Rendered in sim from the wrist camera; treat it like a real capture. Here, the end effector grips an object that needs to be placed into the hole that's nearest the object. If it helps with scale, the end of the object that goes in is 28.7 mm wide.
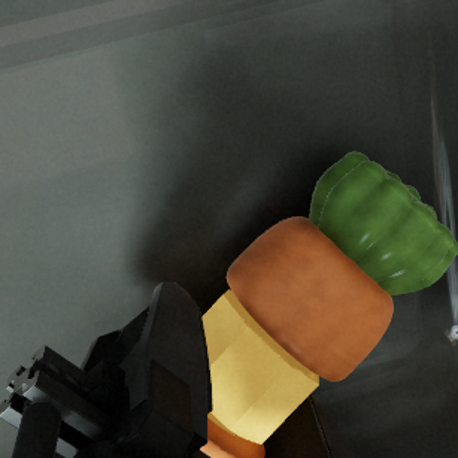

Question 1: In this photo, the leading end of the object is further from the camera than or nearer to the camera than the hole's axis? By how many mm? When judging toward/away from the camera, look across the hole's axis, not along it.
Hard to tell from this view: somewhere between 7 mm nearer and 3 mm further. A closer look or another angle would help.
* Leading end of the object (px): (272, 334)
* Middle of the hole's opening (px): (279, 329)
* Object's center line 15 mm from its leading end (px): (228, 381)
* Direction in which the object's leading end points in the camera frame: [0.67, -0.74, -0.12]
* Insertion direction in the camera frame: [0.67, -0.73, -0.13]
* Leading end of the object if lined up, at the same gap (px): (274, 334)
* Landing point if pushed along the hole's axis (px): (277, 329)
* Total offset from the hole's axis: 2 mm
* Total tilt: 1°
